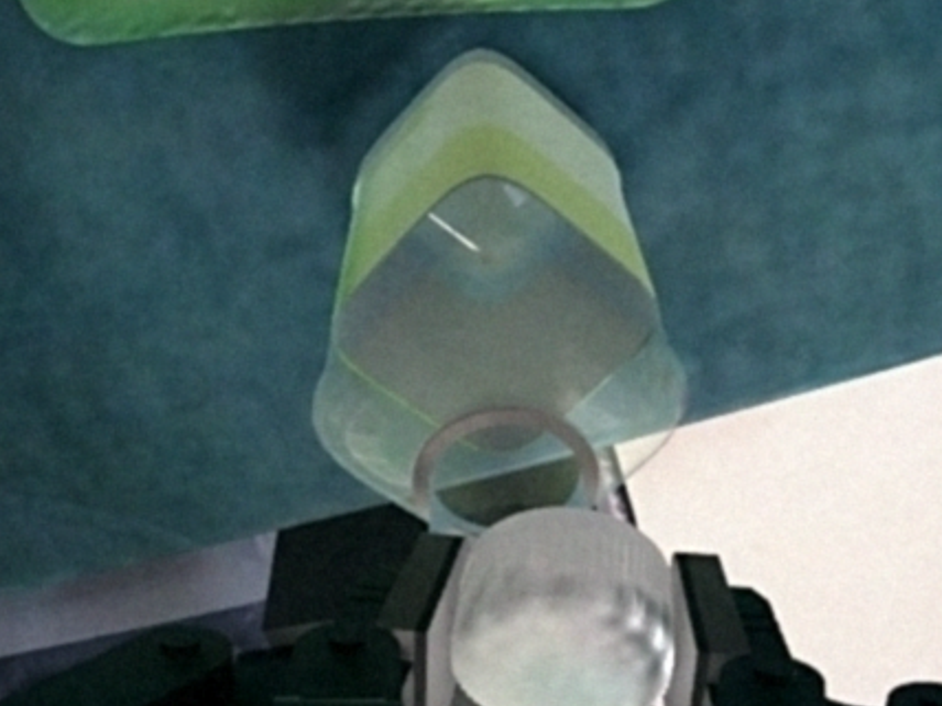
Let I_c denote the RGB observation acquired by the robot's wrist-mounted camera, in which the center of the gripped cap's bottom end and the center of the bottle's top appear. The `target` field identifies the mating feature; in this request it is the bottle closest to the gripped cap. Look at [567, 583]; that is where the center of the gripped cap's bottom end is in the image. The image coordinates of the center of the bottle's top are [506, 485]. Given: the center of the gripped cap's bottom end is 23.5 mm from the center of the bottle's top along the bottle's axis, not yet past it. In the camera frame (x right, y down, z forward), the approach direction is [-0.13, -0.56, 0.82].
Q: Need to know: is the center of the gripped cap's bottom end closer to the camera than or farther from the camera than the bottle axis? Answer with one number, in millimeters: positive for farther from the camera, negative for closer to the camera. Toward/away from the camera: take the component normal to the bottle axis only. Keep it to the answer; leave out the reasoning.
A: +1

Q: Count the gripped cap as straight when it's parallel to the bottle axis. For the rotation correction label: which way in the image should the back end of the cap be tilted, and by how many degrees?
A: Right, 8.9°

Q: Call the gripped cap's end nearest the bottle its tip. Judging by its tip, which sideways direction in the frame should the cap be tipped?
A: Left

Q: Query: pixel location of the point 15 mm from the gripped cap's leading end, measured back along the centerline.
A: [561, 658]

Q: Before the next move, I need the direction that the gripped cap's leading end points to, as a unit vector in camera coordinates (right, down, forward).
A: [0.03, -0.56, 0.83]

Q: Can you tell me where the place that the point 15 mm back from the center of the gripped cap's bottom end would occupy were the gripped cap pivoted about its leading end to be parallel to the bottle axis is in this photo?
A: [577, 658]

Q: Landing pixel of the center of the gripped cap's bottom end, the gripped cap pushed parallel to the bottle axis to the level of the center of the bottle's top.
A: [554, 484]
